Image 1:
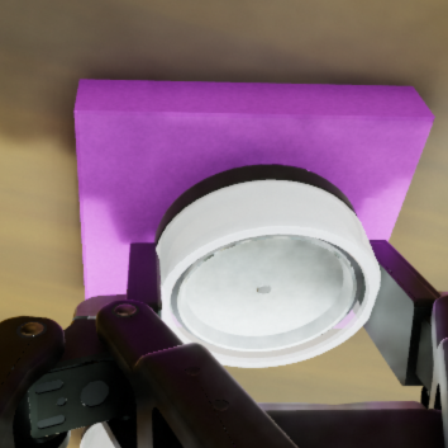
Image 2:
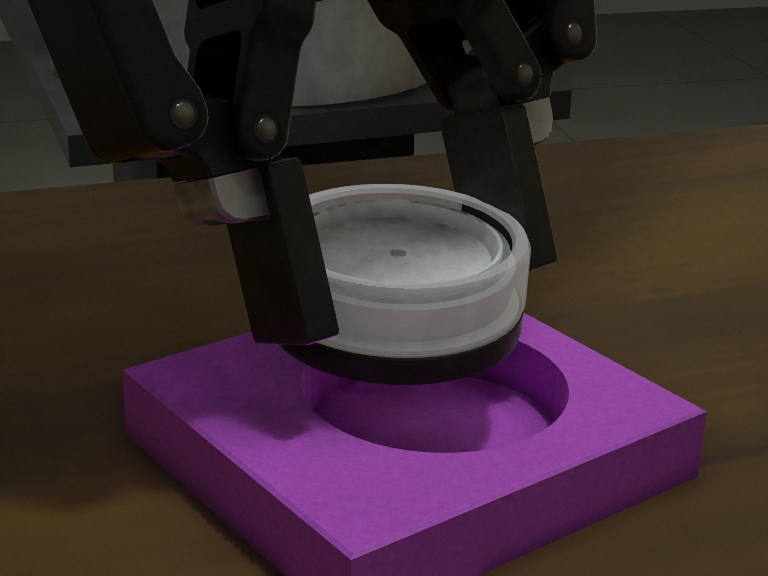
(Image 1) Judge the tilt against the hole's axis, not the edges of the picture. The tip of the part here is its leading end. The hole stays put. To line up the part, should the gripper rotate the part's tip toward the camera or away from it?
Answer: Rotate the tip 2° away from the camera.

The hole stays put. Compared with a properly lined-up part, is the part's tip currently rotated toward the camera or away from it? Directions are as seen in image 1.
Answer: The tip is rotated 2° toward the camera.

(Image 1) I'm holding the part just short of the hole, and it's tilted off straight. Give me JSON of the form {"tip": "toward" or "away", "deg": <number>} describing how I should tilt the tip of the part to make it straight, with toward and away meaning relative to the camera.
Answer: {"tip": "away", "deg": 2}

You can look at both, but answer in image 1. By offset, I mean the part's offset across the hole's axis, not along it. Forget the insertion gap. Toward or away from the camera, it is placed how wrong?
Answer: Too much toward the camera

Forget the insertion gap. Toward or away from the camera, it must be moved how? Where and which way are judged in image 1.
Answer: Away from the camera
